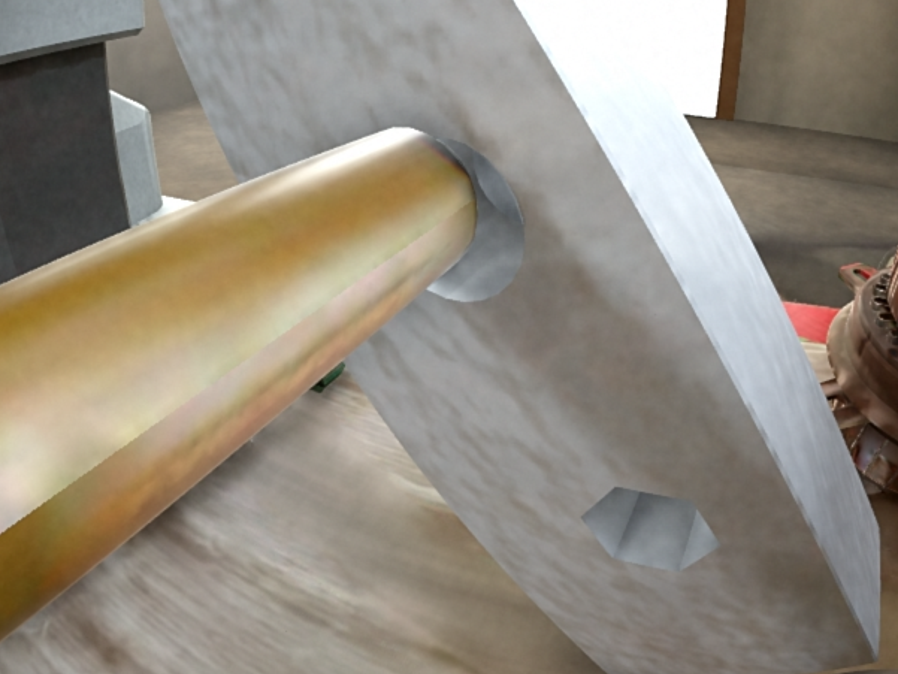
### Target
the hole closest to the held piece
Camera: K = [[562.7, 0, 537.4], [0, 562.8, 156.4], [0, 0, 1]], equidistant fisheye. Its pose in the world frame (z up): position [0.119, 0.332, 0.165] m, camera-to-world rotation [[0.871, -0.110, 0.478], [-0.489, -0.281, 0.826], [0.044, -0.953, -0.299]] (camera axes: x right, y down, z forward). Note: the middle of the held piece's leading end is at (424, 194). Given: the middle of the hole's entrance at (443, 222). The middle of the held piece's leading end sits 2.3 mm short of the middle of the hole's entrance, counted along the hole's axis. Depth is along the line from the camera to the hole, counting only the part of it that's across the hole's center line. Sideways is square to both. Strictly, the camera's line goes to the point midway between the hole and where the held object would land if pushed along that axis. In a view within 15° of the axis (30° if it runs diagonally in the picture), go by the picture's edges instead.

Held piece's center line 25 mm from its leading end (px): (296, 267)
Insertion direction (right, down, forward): [0.40, -0.26, 0.88]
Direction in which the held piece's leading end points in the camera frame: [0.40, -0.27, 0.88]
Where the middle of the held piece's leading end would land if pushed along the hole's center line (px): (432, 189)
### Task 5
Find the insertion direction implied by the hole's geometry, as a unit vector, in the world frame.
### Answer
[0.80, 0.60, 0.00]
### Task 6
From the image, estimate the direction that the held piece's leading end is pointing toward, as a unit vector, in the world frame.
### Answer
[0.80, 0.60, 0.01]
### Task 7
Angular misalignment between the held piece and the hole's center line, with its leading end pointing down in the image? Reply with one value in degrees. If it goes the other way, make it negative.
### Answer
0
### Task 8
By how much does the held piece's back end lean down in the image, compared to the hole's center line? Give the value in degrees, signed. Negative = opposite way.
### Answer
0
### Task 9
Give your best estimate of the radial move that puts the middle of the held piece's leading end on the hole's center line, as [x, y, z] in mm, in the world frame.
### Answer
[1.0, -1.4, -4.9]
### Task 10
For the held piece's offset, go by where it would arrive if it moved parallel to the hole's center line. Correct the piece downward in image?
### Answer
Yes
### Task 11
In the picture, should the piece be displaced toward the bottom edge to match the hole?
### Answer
Yes
